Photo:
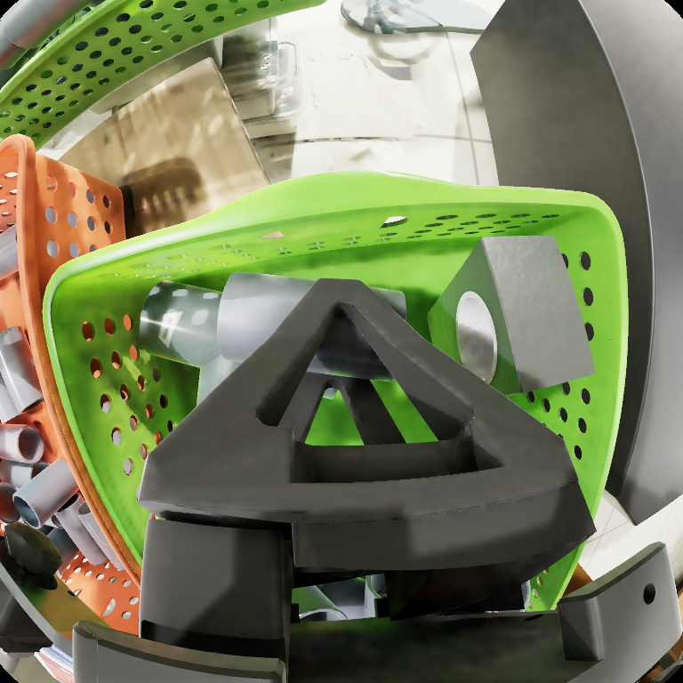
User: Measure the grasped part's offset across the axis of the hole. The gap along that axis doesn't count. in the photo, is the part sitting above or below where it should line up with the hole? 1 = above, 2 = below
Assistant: 1
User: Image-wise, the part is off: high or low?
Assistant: High
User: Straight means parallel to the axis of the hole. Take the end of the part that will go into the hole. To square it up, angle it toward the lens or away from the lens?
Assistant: Toward the lens
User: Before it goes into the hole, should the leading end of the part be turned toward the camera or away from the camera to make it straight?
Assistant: toward
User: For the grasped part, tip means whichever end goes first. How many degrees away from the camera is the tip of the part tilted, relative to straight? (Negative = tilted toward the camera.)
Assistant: 1.7°
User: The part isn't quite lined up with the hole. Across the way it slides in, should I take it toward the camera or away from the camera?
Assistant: away
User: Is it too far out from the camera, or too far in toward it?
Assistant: Too far in toward the camera, 5.3 mm.
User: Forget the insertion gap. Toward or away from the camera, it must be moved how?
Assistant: Away from the camera
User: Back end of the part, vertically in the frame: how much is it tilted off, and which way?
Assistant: 15.4°, up
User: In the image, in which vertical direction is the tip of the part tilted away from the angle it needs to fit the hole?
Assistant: Down
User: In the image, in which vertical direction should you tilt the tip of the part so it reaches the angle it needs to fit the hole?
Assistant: Up
